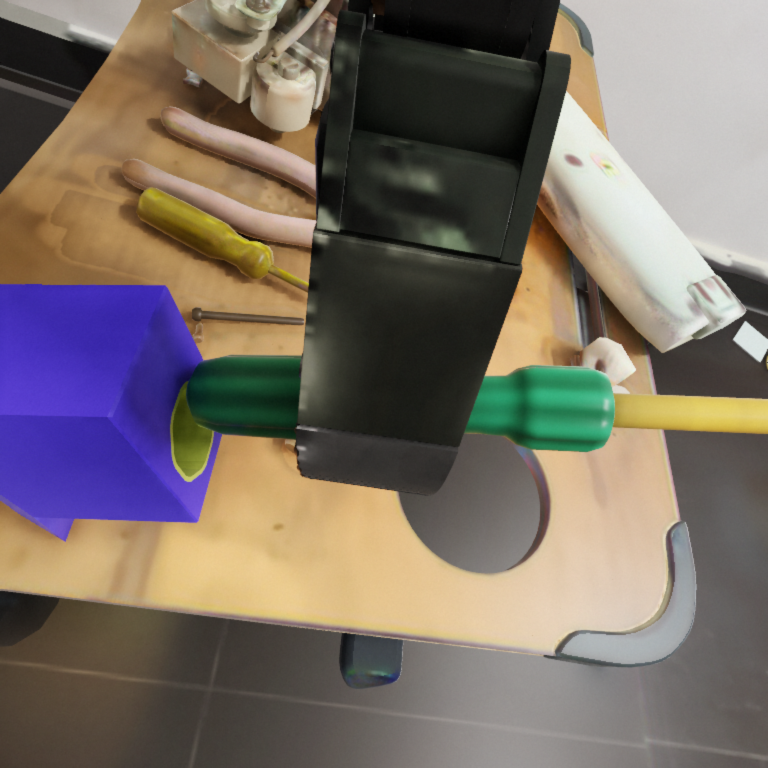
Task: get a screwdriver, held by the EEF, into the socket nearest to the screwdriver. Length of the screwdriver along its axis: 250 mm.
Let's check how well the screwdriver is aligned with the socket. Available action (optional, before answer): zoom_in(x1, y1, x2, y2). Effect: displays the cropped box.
zoom_in(90, 300, 370, 580)
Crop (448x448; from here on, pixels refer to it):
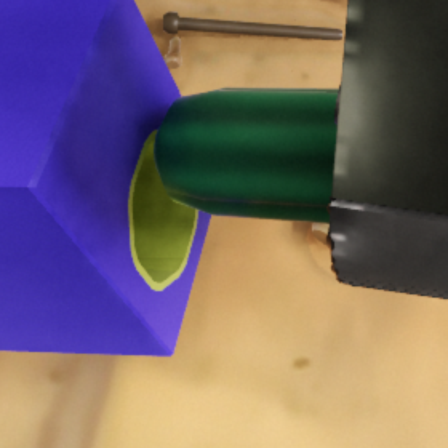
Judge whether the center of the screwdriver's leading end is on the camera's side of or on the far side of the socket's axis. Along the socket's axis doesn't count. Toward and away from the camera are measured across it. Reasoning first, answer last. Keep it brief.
Leading end at [166, 148], socket at [166, 206]
Gap along the axis ≈ 1.6 mm
Pushed straight in, it lands at [157, 148]
Its miss has a component of 11.9 px towards the camera
Scale that way ≈ 2.37 px/mm
Offset = 11.9 / 2.37 = 5.0 mm
Final answer: camera's side
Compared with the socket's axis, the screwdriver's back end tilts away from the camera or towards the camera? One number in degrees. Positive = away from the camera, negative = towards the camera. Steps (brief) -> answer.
Leading end at [166, 148]
20 mm back along its center line: [276, 153]
If it were straight, that would be at [276, 150]
The difference has a component of 0.1 px away from the camera
At about 1.66 px/mm, that's 0.1 / 1.66 = 0.1 mm
Its back end leans asin(0.1 / 20) = 0° that way
Final answer: 0
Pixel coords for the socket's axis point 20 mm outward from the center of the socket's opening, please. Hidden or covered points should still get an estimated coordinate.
[273, 209]
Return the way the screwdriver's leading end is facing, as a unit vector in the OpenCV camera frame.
[-1.00, -0.04, 0.06]
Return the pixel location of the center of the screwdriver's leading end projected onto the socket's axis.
[175, 206]
